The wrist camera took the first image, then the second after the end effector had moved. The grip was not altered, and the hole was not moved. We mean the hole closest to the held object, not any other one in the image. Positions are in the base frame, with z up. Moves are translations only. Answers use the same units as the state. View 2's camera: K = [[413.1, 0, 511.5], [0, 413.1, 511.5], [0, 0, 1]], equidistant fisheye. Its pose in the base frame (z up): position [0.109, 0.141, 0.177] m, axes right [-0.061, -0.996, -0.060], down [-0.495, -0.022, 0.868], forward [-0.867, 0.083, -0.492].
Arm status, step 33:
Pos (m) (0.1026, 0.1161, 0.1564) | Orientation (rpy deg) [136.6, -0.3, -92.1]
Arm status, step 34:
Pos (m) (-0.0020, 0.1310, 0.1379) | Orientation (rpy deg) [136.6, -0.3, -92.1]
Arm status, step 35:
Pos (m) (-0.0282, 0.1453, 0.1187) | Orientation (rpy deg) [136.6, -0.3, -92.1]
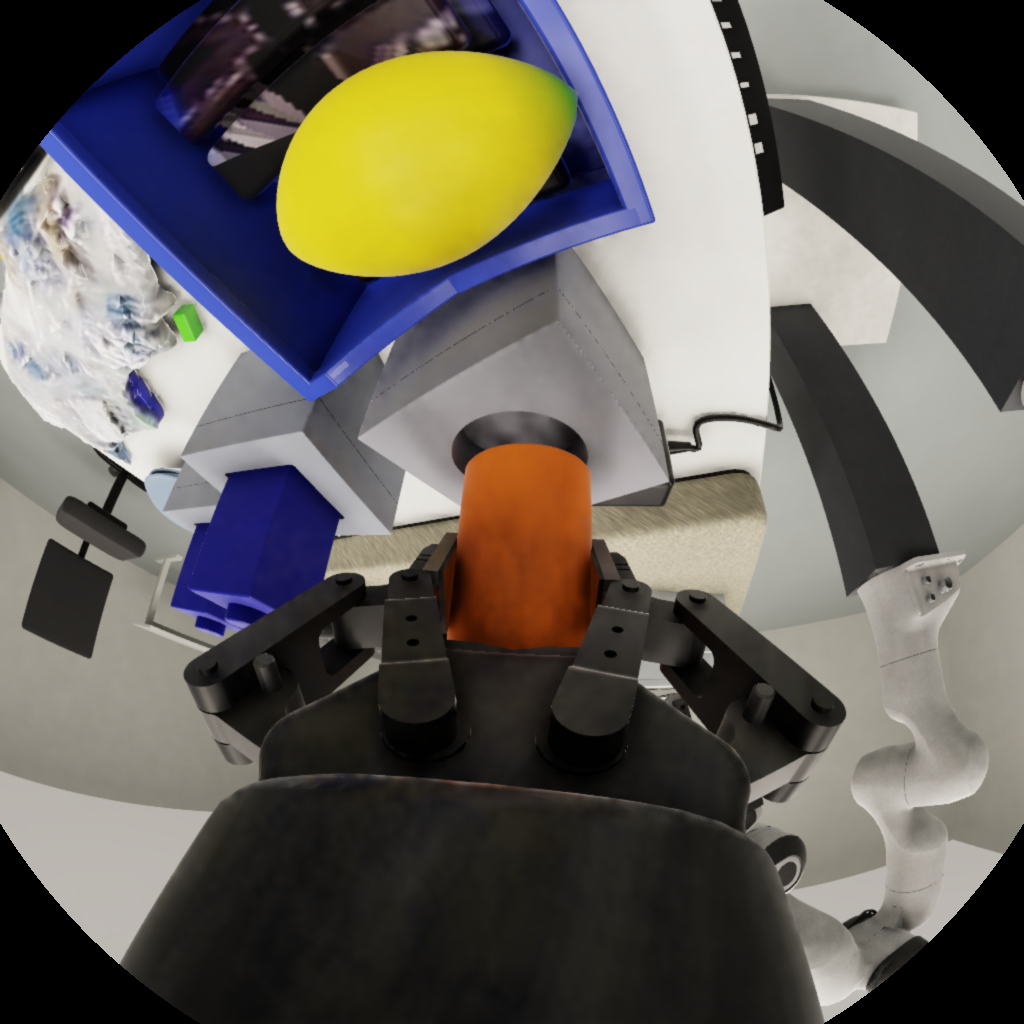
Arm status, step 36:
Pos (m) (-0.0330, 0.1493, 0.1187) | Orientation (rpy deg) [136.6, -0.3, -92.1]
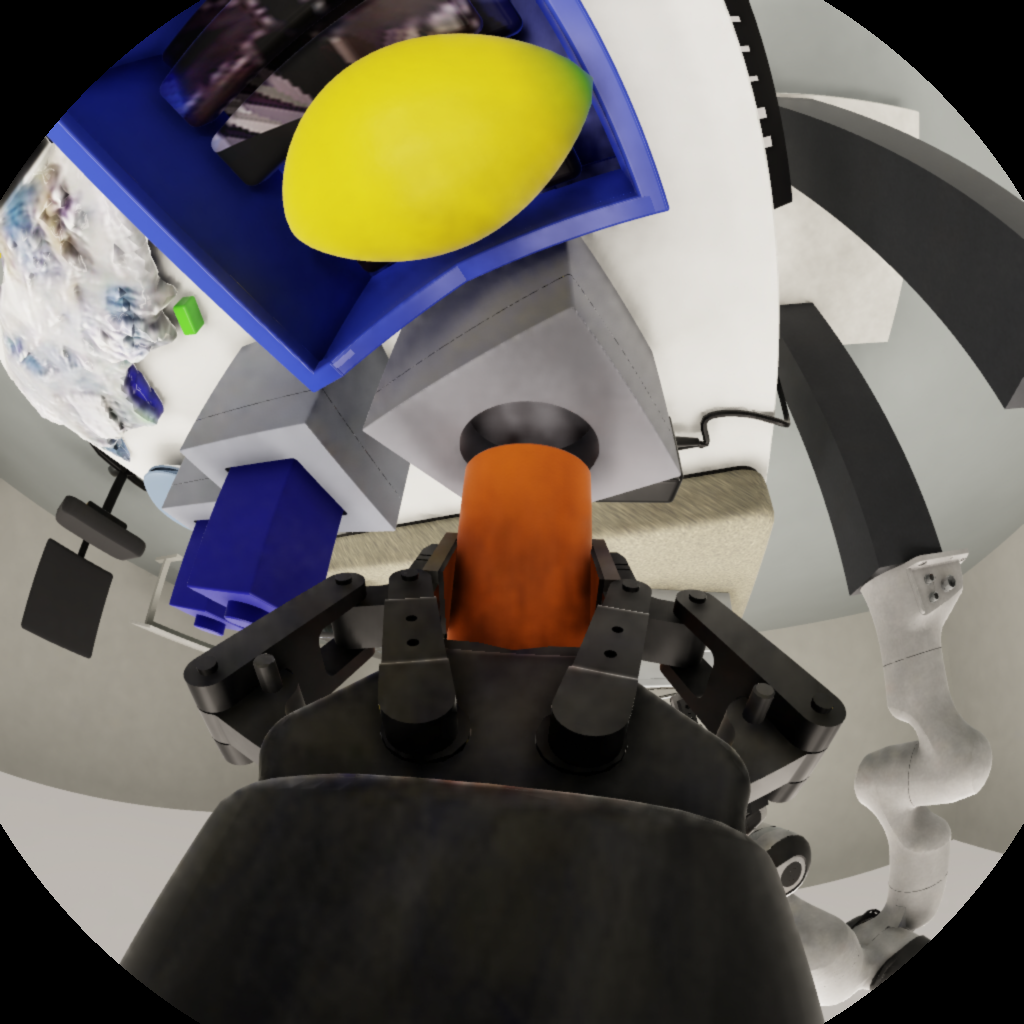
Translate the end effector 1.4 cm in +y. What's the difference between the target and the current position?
(0.0000, 0.0140, 0.0000)
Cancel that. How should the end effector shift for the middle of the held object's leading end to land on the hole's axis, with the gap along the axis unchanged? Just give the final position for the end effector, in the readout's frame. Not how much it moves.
(-0.0247, 0.1488, 0.1187)
